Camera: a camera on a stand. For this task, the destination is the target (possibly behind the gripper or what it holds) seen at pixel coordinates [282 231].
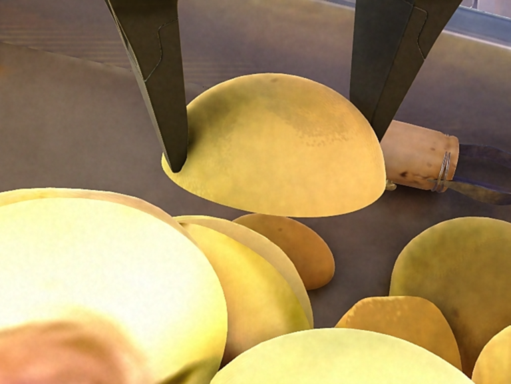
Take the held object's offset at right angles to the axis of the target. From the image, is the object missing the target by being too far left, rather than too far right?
Yes
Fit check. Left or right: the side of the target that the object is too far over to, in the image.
Left
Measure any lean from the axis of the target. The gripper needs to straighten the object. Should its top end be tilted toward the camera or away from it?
toward
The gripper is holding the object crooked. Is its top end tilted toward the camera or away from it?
away
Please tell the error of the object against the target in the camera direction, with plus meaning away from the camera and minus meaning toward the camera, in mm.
-4.5 mm
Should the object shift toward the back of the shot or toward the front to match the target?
Toward the back
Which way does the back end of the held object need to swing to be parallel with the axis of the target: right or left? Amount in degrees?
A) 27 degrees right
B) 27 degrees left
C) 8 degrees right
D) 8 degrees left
C
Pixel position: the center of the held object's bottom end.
[273, 170]
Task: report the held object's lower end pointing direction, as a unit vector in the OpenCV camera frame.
[-0.07, 0.88, 0.47]
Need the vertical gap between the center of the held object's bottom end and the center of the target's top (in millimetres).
30.6 mm
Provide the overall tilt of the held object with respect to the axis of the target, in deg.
18 degrees
